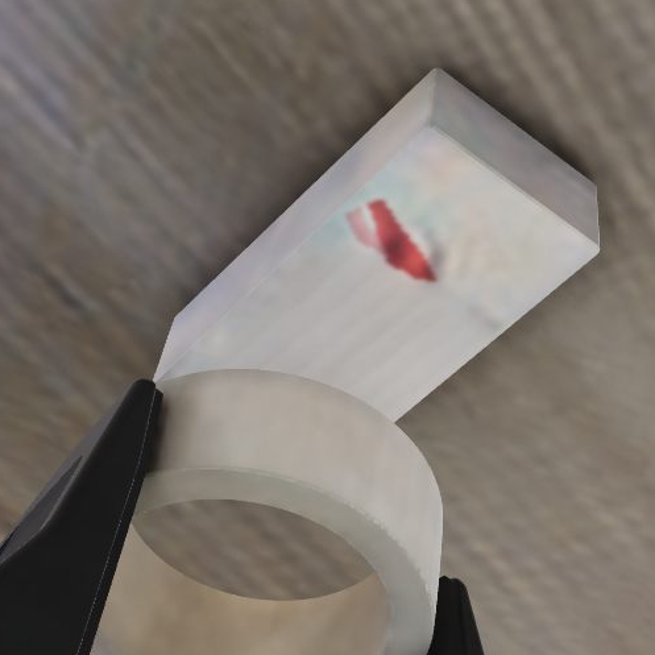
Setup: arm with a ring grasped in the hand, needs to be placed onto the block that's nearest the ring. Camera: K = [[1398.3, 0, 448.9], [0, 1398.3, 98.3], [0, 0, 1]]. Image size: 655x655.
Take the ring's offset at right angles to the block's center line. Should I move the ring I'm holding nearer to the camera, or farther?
I should move it nearer.
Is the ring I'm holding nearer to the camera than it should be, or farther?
It's farther than it should be.
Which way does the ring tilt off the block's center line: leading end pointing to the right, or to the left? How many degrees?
left, 1.0 degrees
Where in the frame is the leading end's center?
(263, 503)
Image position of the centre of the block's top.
(364, 323)
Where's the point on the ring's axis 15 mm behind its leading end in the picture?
(238, 610)
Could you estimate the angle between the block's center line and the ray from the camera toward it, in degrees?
40.5 degrees
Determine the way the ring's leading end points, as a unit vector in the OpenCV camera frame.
[0.06, -0.51, 0.86]
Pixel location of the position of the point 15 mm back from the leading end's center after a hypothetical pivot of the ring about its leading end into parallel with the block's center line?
(235, 610)
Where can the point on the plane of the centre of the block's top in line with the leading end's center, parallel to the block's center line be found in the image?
(307, 331)
